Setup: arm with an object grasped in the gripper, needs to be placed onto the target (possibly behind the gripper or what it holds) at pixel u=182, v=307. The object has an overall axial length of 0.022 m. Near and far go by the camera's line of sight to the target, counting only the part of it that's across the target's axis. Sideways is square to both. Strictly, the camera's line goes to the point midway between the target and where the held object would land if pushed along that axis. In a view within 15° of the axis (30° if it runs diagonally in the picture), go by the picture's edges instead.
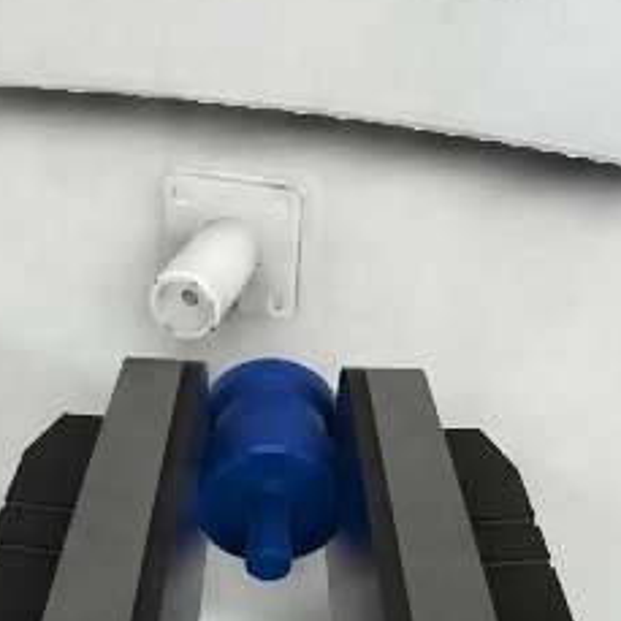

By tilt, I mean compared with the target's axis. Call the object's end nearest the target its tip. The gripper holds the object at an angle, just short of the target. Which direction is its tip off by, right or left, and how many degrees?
Left, 11 degrees
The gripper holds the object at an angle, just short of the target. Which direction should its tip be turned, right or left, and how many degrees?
Right, 11 degrees
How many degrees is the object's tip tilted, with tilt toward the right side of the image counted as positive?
-11°
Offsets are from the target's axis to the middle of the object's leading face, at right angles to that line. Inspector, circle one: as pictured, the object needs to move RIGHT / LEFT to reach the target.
Left
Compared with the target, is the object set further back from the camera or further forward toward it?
Further back
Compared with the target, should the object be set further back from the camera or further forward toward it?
Further forward
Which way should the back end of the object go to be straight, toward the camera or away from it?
Away from the camera, by 13°.
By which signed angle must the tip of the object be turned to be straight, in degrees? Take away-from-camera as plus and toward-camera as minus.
-13°
